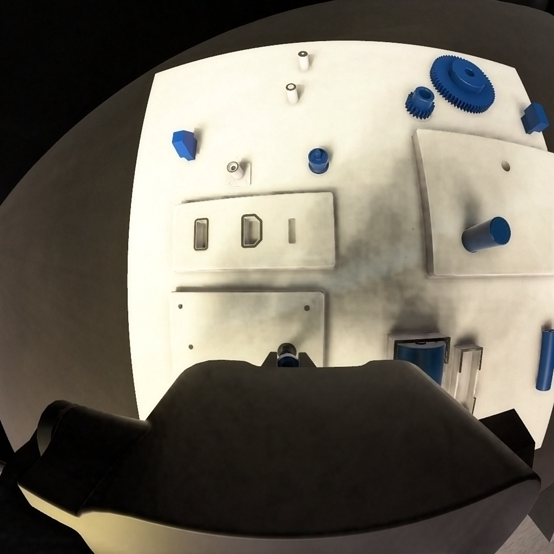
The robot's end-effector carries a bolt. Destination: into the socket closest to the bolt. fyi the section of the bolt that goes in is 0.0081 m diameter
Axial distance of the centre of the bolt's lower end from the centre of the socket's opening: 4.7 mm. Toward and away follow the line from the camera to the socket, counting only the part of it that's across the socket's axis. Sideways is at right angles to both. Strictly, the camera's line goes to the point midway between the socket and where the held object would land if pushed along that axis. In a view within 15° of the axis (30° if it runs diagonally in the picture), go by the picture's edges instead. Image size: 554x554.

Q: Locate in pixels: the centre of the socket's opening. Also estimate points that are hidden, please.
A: (286, 352)

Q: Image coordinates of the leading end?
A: (286, 356)

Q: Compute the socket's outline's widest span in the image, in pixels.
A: 13 px

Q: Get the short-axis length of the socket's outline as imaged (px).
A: 13 px

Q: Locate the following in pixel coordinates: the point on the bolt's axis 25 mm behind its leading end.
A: (287, 365)

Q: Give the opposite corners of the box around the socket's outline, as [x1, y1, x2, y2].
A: [280, 345, 293, 358]

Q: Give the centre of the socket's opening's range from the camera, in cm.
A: 18.2 cm

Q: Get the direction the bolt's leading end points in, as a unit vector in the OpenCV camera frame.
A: [0.00, 0.07, 1.00]

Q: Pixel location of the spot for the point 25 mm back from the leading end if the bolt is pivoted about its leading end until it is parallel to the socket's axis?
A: (279, 367)

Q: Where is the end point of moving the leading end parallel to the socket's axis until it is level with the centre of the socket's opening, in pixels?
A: (287, 354)

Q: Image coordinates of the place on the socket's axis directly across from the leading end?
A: (285, 353)

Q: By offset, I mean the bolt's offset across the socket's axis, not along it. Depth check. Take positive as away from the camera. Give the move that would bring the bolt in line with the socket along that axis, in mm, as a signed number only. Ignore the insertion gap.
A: -1

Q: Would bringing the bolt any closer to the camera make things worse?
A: No

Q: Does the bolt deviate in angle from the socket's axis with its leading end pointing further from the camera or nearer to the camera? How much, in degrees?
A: Further, 6.9 deg

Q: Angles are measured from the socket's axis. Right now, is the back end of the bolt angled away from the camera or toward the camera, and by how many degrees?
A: Toward the camera, 6.9 degrees

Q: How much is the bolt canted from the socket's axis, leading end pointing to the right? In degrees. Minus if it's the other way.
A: -7.6

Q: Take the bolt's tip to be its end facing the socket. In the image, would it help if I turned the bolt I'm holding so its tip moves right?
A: Yes
